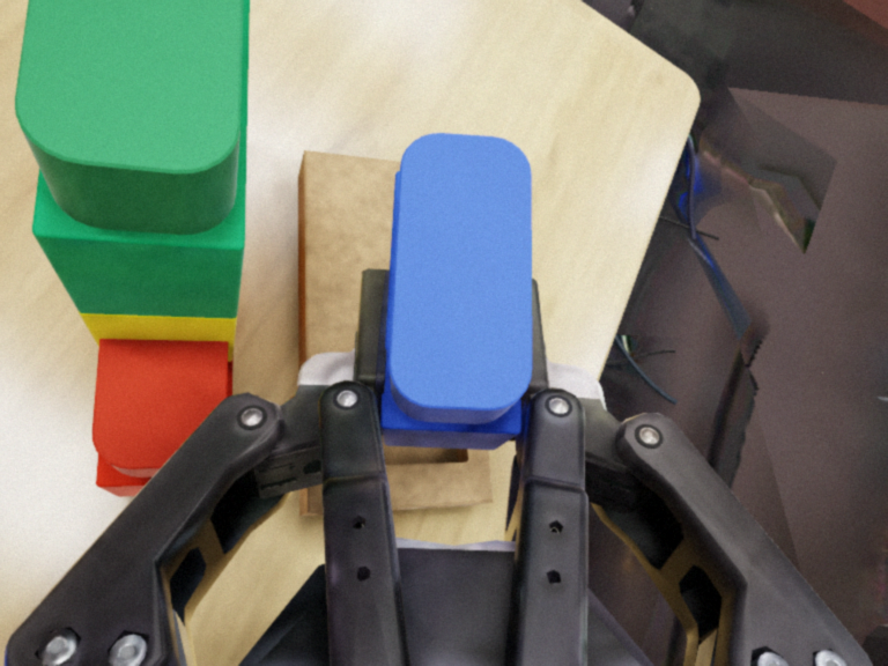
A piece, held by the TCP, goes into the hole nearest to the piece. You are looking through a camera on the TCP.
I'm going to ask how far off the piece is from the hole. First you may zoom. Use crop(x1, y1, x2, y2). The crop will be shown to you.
crop(270, 170, 640, 540)
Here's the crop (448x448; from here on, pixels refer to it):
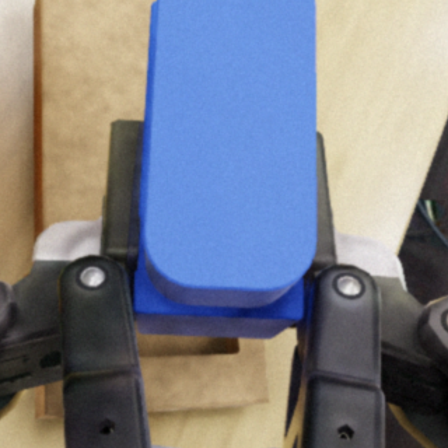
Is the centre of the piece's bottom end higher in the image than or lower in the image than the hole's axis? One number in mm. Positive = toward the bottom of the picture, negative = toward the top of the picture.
-0.3
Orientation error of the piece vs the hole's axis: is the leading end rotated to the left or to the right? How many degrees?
15° right
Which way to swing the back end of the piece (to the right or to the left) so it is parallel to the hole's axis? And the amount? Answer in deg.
15° right
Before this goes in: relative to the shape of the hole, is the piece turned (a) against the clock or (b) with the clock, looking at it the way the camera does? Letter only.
b
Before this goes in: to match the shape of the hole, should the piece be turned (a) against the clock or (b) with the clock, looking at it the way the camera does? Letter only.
a
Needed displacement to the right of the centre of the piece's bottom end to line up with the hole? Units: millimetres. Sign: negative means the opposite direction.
-0.5
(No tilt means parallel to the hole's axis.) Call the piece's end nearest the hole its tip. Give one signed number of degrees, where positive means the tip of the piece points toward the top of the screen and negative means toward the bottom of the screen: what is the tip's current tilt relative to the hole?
2
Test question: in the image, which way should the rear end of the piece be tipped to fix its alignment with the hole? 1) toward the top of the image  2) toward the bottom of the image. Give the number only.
1
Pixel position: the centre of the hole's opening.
(173, 235)
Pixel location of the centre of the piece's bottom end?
(210, 203)
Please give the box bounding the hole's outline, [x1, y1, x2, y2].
[109, 120, 239, 358]
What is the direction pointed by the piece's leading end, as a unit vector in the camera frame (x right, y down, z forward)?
[-0.07, 0.27, 0.96]
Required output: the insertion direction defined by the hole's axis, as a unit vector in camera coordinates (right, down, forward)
[-0.32, 0.29, 0.90]
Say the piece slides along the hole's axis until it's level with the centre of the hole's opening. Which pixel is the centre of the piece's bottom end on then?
(175, 234)
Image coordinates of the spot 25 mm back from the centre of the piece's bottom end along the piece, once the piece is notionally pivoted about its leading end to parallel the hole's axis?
(248, 169)
